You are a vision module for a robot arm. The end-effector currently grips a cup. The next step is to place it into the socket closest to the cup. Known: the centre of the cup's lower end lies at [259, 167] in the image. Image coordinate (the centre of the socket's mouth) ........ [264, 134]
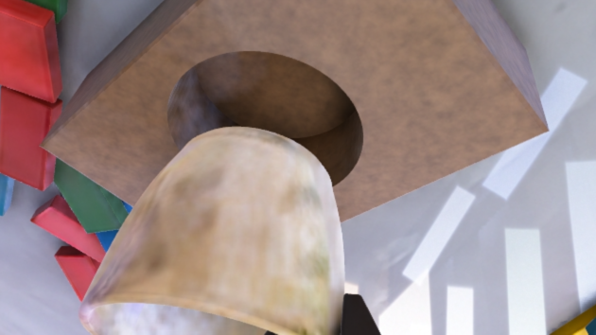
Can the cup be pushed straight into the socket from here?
No. Tilt the cup's rear end 9 degrees closer to the camera, pivoting on its leading end. Move the cup 3 mm farther from the camera. Then slide it straight in.
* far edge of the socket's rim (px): [248, 195]
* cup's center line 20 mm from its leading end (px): [241, 231]
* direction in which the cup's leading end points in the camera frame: [0.18, -0.80, 0.57]
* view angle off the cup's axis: 57 degrees
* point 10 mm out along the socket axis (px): [258, 158]
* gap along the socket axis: 16 mm
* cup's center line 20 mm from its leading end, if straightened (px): [244, 225]
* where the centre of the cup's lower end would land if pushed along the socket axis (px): [268, 128]
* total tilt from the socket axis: 9 degrees
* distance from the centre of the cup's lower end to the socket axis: 3 mm
